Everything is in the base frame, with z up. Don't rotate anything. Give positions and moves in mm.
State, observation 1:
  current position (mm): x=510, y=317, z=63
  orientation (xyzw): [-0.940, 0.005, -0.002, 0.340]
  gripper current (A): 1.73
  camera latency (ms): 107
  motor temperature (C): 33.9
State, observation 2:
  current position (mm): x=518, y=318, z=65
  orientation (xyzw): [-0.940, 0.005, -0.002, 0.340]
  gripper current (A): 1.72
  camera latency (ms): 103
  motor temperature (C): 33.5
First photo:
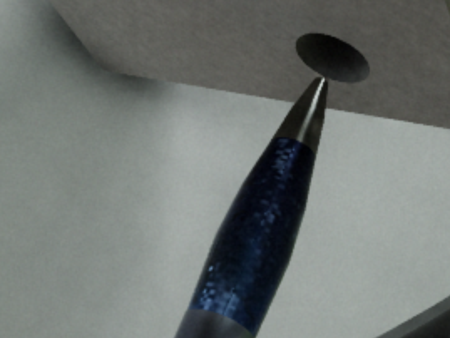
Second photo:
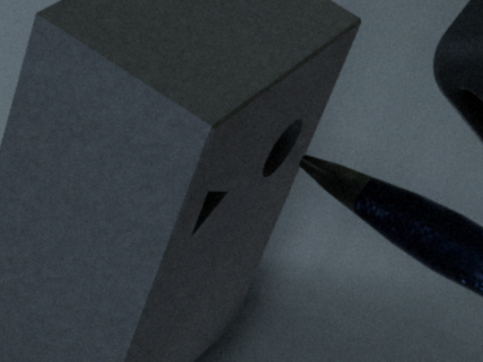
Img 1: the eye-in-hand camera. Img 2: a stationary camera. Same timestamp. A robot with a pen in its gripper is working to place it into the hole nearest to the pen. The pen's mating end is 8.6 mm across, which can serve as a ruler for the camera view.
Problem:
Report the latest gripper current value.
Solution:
1.72 A
